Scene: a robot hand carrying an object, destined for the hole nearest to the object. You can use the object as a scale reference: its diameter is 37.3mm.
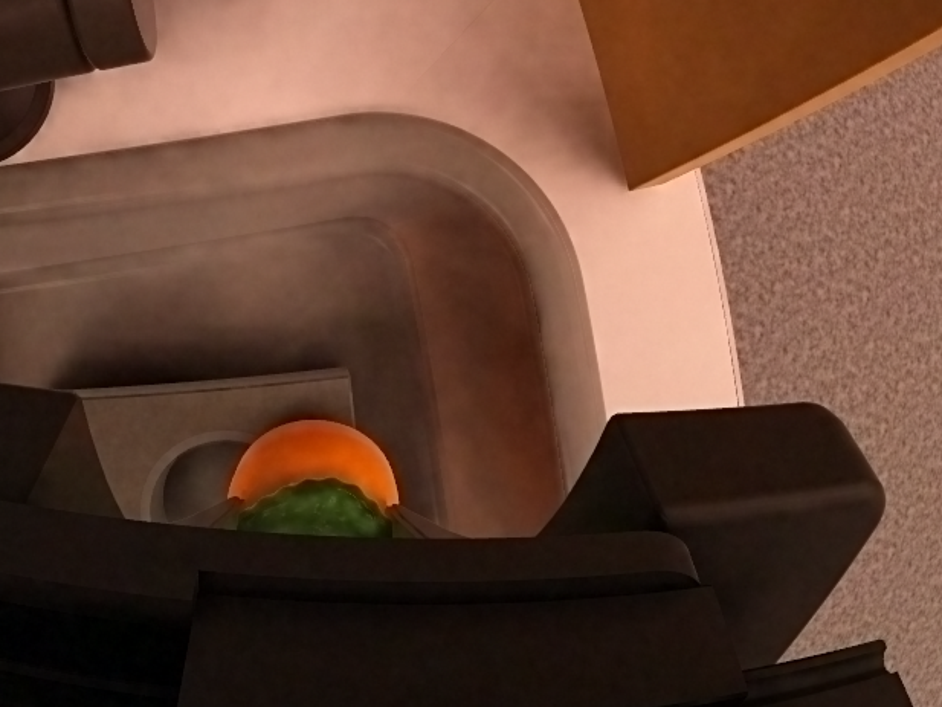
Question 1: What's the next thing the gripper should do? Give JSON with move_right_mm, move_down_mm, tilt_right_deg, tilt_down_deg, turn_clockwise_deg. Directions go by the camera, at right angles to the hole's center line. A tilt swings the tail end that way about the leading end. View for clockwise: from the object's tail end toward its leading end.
{"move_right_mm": -20.7, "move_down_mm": 7.4, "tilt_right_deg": 0, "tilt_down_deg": -6, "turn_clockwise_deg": 0}
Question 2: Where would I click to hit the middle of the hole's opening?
(227, 516)
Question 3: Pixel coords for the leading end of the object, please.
(313, 493)
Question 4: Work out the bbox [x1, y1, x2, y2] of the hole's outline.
[150, 440, 306, 589]
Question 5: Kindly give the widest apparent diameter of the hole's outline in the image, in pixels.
158
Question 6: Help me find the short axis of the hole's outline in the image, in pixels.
147
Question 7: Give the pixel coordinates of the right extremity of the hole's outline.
(307, 517)
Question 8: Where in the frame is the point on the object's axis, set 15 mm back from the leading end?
(312, 515)
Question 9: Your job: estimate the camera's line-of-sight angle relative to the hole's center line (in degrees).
15.3
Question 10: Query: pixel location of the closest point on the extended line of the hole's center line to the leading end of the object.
(223, 523)
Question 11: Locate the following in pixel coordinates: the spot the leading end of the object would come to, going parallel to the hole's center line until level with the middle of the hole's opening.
(314, 487)
